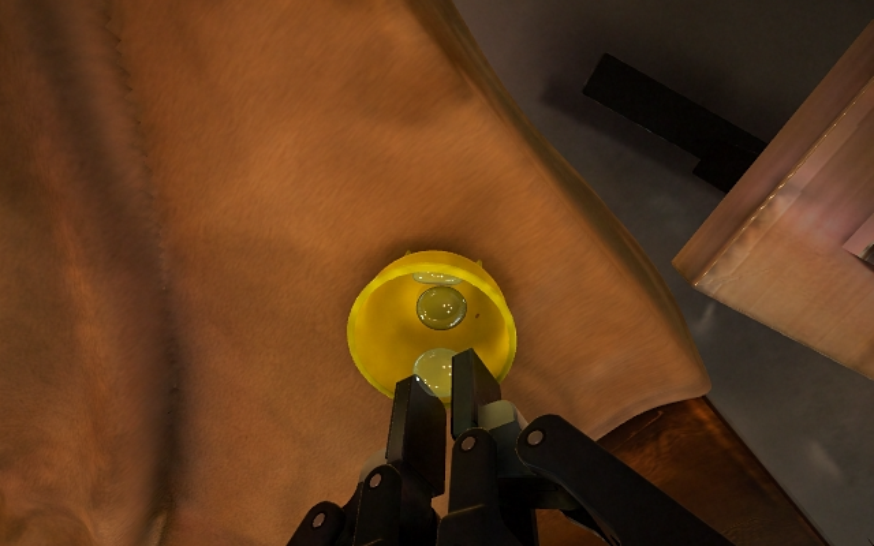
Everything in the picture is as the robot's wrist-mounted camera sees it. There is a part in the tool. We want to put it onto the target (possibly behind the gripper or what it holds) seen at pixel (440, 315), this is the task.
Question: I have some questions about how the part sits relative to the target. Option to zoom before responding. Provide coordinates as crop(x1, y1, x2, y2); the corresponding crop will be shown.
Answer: crop(380, 280, 540, 440)
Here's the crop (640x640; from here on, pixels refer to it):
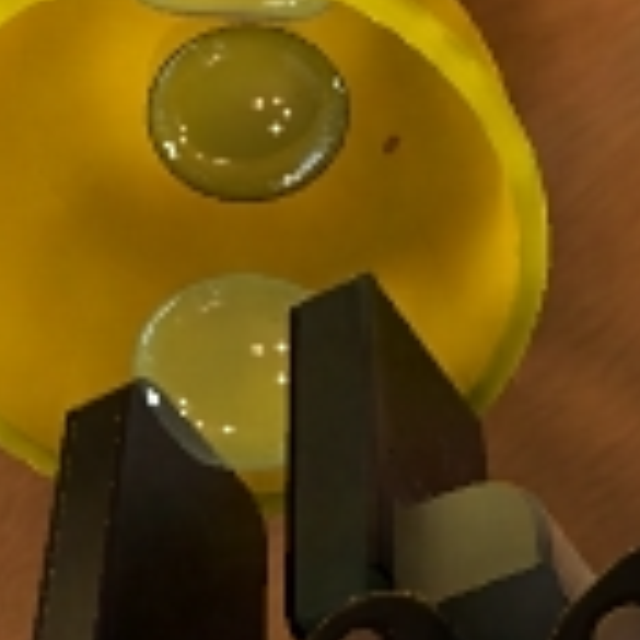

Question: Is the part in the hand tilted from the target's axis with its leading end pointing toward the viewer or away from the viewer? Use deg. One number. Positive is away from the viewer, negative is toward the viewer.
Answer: -2

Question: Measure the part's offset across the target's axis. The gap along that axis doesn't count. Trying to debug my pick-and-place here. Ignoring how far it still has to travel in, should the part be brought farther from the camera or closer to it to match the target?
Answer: Closer

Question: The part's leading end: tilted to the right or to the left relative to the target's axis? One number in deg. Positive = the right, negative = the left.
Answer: -1
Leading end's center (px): [249, 354]
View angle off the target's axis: 30°
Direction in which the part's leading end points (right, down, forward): [0.08, -0.46, 0.88]
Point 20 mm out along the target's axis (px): [222, 256]
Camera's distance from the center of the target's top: 19.3 cm
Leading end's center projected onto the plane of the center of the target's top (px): [267, 226]
